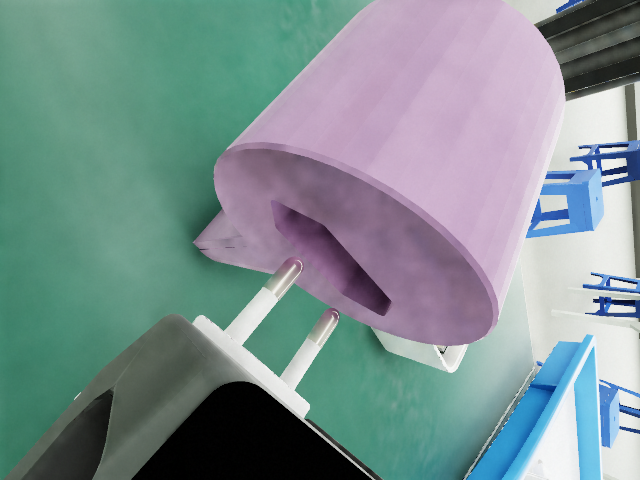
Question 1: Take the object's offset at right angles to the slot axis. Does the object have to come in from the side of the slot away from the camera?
Yes
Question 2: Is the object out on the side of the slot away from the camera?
Yes
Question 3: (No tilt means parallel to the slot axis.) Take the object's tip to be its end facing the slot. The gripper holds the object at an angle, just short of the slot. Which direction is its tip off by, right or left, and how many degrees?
Right, 5 degrees
